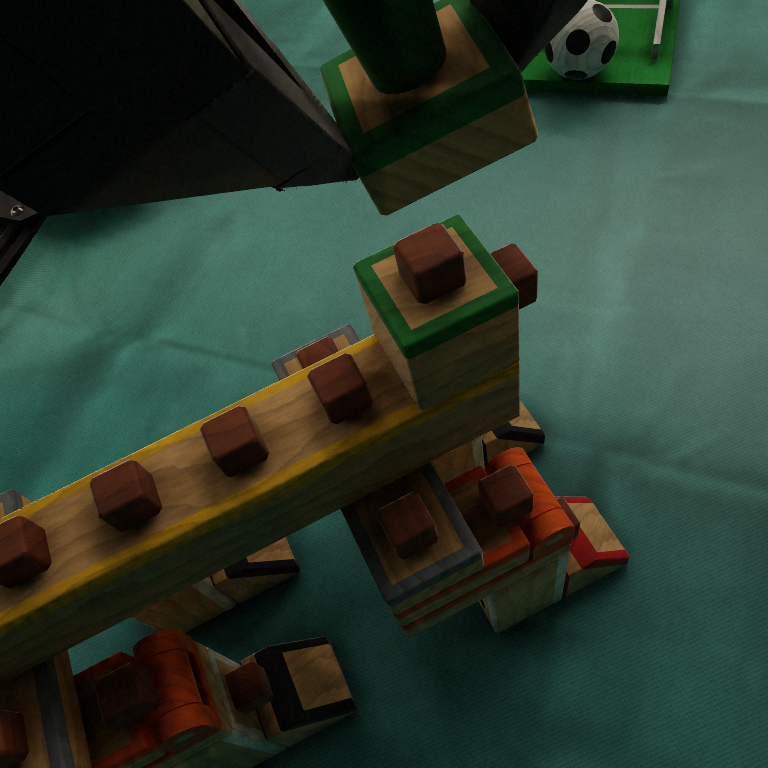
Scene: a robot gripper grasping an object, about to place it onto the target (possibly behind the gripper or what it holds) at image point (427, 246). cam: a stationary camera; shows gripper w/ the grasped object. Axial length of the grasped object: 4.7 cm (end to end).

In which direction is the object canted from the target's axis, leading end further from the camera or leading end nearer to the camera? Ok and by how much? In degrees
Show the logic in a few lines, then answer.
If it were straight, the object would be seen about 50° from end-on
It's seen about 54° from end-on
Its top leans 54 - 50 = 4° further from the camera, so its leading end points nearer to the camera
So: Nearer, 4°

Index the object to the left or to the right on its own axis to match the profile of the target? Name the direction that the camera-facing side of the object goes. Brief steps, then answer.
Across its leading end, its midline runs from (365, 171) to (512, 96)
Matched to the target, that would run from (369, 179) to (506, 88)
So it's rolled about 11° to the left
So: Right

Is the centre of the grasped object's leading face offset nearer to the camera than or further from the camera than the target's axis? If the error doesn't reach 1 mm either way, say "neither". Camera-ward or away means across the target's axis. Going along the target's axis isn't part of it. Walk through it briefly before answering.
Leading end at (437, 134), target at (427, 246)
Gap along the axis ≈ 32.9 mm
Pushed straight on, it lands at (452, 247)
Its miss has a component of 5.1 px nearer to the camera
Scale that way ≈ 3.25 px/mm
Offset = 5.1 / 3.25 = 1.6 mm
So: Nearer

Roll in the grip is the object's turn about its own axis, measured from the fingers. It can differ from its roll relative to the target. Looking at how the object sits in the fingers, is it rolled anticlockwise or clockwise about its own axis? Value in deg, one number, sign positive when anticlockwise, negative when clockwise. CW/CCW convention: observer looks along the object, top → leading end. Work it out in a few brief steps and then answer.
Across its leading end, its midline runs from (365, 171) to (512, 96)
Square in the fingers, that would run from (369, 178) to (507, 89)
So it's rolled about 9° clockwise
So: -9

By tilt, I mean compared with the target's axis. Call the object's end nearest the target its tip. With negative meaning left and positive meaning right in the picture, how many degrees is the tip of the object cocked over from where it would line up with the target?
13°

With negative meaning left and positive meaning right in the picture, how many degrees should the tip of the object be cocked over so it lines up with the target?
-13°

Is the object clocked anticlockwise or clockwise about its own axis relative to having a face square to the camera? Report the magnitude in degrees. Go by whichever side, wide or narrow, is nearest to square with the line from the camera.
Anticlockwise, 2°
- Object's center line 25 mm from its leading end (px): (389, 19)
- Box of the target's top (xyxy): [391, 217, 464, 275]
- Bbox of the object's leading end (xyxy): [349, 55, 542, 221]
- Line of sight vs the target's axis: 42°
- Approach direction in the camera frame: [0.16, 0.51, 0.85]
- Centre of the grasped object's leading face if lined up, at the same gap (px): (408, 134)
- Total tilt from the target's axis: 13°
